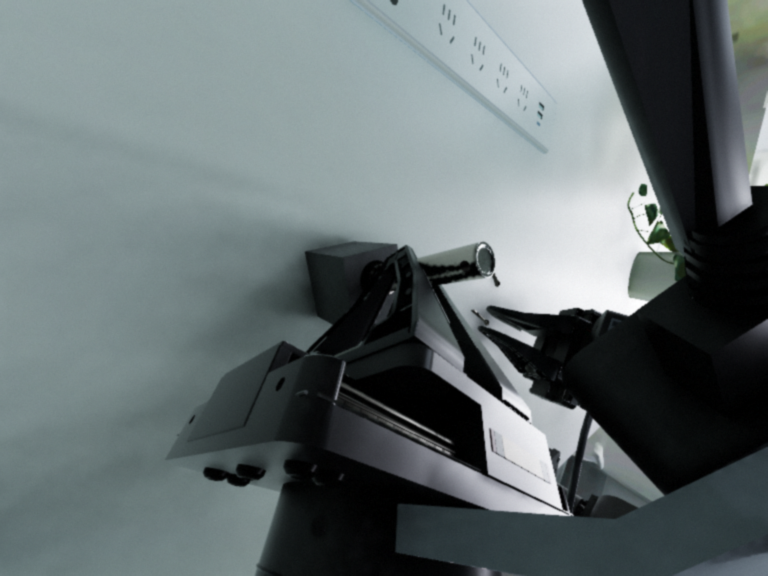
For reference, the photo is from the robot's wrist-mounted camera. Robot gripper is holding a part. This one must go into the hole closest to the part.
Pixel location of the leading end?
[381, 280]
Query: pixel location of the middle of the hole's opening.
[375, 279]
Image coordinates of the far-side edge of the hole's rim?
[389, 282]
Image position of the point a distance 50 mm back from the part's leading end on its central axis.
[456, 265]
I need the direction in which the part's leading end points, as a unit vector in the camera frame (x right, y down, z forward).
[-0.62, 0.10, 0.78]
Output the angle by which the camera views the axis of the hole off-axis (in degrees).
38 degrees
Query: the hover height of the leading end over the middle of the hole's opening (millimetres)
3 mm
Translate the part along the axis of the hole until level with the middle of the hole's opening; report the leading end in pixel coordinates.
[378, 279]
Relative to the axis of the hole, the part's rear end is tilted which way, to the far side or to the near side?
near side
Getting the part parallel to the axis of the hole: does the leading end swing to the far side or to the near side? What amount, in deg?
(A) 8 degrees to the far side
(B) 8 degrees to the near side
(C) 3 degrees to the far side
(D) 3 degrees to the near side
D
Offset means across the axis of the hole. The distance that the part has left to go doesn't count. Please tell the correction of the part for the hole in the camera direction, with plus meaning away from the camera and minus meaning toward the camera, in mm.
-2 mm
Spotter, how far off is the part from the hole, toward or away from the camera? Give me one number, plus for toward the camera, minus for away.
-2 mm
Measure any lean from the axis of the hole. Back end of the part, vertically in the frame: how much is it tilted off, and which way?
15°, up
